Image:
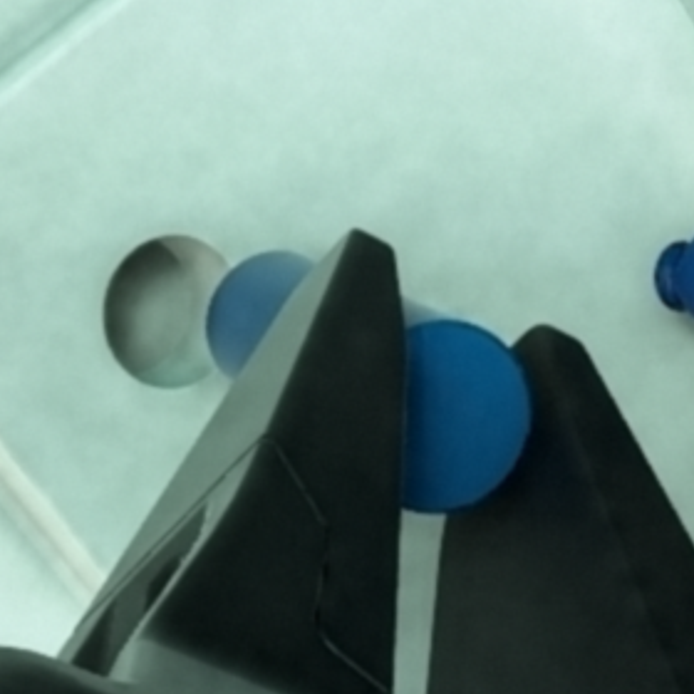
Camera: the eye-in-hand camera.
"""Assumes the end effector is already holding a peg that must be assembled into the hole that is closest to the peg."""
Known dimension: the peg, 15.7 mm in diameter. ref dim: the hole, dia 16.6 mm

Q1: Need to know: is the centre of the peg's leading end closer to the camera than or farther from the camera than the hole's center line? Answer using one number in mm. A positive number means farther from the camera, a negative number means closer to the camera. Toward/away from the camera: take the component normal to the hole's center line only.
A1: 7
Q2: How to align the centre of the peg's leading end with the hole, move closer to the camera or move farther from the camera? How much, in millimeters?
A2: Closer, 7 mm
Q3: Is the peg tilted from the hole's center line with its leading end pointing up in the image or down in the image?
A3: Up
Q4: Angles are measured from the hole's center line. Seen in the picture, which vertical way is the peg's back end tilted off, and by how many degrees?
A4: Down, 6°
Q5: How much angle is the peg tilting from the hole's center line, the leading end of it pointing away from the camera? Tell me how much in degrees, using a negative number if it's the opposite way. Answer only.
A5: 11
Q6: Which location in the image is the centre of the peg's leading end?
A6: (276, 323)
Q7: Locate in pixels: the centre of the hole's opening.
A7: (175, 311)
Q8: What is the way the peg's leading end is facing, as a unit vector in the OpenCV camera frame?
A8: [-0.28, -0.05, 0.96]
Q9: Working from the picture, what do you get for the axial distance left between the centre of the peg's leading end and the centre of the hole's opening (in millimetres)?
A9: 12 mm
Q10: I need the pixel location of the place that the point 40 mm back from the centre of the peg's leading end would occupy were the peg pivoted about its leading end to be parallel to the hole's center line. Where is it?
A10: (494, 356)
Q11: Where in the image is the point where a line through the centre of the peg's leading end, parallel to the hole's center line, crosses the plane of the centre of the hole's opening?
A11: (227, 315)
